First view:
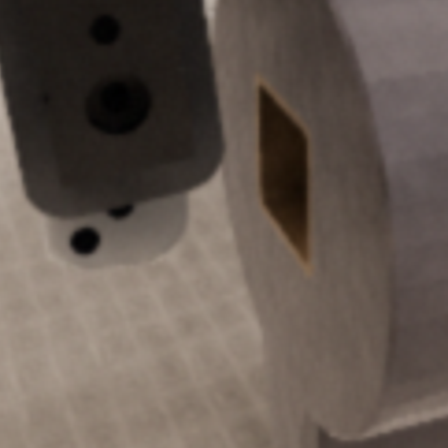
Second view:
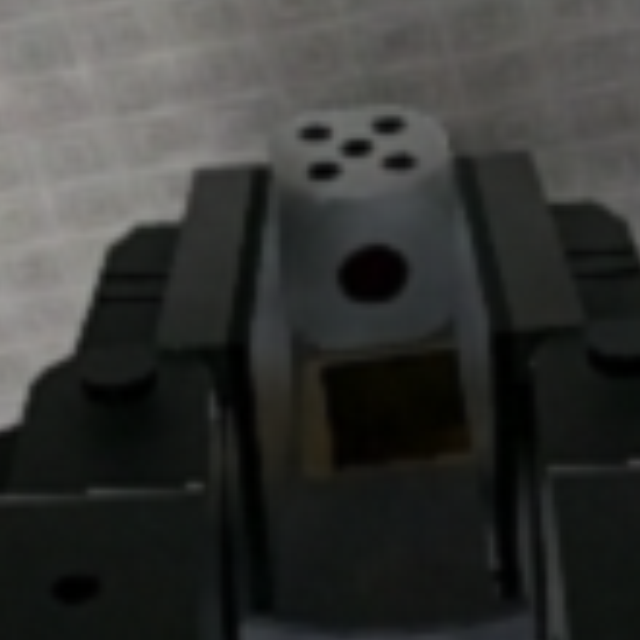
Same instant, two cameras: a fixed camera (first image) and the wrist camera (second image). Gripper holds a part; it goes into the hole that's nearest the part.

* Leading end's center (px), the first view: (177, 174)
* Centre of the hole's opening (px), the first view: (282, 170)
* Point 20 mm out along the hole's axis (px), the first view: (133, 198)
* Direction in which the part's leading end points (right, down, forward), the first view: [0.97, -0.03, 0.25]
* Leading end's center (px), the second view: (367, 300)
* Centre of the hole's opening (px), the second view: (412, 404)
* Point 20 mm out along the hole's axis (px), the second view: (384, 229)
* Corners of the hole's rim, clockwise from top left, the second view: (318, 365), (499, 342), (515, 446), (317, 471)
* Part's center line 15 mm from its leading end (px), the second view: (357, 161)
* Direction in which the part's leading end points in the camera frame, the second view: [0.04, 0.90, 0.43]
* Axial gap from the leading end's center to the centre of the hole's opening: 14.7 mm
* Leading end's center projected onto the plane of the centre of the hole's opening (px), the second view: (388, 428)
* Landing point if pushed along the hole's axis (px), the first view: (288, 154)
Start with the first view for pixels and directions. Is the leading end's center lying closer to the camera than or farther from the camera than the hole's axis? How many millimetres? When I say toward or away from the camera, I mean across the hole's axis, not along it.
Closer, 3.8 mm
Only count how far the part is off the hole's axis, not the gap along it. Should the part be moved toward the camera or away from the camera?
away from the camera
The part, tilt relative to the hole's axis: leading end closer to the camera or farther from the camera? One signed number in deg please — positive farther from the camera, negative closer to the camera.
-3
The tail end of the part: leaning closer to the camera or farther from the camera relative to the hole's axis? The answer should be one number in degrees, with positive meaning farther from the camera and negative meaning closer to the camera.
3
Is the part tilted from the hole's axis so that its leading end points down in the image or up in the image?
Down
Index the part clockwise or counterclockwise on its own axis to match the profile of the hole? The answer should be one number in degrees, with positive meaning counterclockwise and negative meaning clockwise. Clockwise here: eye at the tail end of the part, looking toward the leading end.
-6
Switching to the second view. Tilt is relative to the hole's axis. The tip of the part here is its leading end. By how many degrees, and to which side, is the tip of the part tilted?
5° to the left
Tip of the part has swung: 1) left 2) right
1
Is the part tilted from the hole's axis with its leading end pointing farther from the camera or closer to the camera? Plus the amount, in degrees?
Farther, 4 deg
